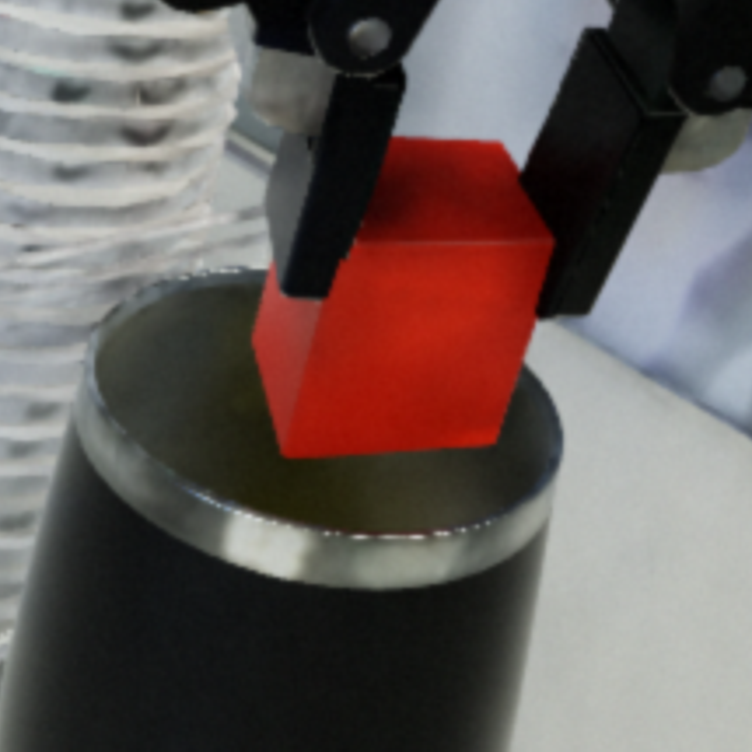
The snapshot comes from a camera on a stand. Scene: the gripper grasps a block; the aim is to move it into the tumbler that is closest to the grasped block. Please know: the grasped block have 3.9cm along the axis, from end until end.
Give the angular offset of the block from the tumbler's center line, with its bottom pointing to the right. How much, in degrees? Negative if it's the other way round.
-1.3
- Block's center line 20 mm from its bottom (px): (397, 280)
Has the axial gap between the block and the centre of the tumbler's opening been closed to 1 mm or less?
No
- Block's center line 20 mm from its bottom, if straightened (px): (395, 277)
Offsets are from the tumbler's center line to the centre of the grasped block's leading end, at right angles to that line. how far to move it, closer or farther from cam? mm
farther, 9.2 mm
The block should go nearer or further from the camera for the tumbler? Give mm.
Further, 9.2 mm.
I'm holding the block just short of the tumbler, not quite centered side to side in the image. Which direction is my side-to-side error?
Rightward.
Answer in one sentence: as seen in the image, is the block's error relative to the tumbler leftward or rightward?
Its error is rightward.
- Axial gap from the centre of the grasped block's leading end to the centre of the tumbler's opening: 4.7 mm
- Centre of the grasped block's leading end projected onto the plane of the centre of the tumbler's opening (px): (362, 419)
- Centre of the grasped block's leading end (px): (368, 393)
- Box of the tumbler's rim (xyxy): [94, 268, 551, 538]
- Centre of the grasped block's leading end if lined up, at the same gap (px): (331, 353)
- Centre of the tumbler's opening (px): (326, 378)
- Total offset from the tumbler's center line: 11.6 mm
